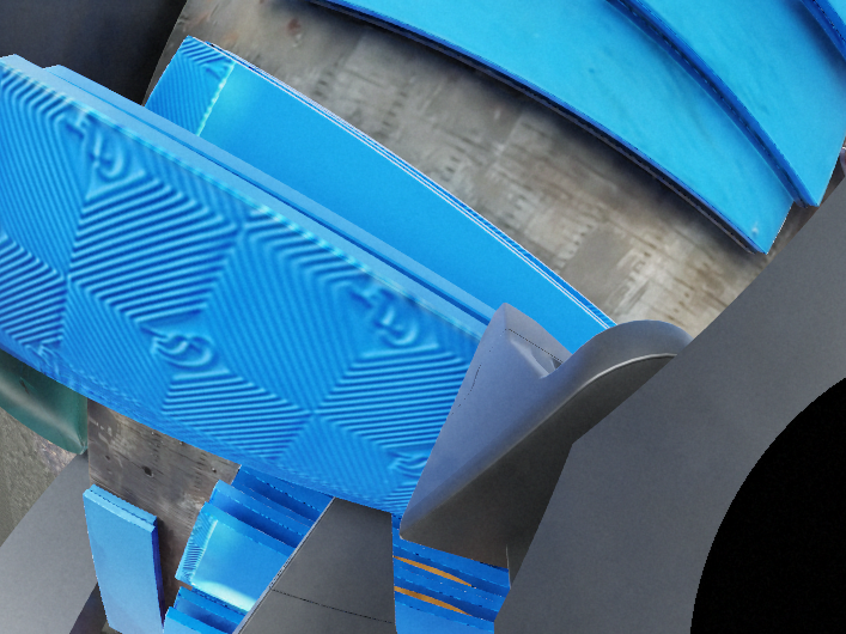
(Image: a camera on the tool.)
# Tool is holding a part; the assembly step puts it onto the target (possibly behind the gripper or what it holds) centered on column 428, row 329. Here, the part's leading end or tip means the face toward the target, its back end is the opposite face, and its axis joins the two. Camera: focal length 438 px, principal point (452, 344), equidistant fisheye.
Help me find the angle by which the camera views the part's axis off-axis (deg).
46

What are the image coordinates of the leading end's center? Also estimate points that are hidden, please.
(445, 405)

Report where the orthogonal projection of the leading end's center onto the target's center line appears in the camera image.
(426, 372)

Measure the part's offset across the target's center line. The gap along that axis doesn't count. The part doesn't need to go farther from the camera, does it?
No, it doesn't.

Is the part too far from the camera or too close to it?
Too far from the camera, by 12 mm.

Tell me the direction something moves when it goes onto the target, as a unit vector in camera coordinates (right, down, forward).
[-0.03, -0.42, 0.91]

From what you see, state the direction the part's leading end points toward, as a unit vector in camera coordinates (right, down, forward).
[-0.08, -0.61, 0.79]

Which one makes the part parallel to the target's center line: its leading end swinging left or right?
right

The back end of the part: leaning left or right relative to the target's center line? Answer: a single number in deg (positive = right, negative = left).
3

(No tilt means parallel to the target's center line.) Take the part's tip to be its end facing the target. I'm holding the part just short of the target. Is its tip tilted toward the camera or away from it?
Toward the camera.

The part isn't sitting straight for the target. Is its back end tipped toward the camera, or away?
Away

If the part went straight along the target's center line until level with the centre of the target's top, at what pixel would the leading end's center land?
(444, 358)

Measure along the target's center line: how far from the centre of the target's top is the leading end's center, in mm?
32 mm

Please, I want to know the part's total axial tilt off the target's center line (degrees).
13
